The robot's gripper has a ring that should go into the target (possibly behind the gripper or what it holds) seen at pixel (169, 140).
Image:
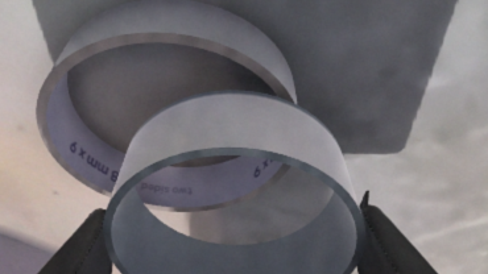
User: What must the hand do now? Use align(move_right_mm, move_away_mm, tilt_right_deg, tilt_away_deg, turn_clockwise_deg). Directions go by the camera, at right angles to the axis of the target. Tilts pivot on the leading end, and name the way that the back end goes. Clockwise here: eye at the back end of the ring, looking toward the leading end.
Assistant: align(-18.7, -6.4, 1, 8, 0)

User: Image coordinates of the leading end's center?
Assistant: (233, 179)

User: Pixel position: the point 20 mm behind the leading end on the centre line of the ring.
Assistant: (232, 246)

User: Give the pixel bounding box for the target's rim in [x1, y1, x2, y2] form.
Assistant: [46, 42, 290, 207]

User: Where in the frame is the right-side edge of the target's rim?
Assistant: (290, 150)

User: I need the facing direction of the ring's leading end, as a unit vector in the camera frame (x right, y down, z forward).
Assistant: [0.03, -0.46, 0.89]

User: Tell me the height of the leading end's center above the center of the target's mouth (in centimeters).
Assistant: 0.6 cm

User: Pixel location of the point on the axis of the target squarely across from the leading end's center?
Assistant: (166, 159)

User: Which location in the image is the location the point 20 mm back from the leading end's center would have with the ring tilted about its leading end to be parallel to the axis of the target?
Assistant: (233, 253)

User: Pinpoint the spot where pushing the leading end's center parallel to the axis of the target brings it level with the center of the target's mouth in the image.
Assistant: (234, 159)
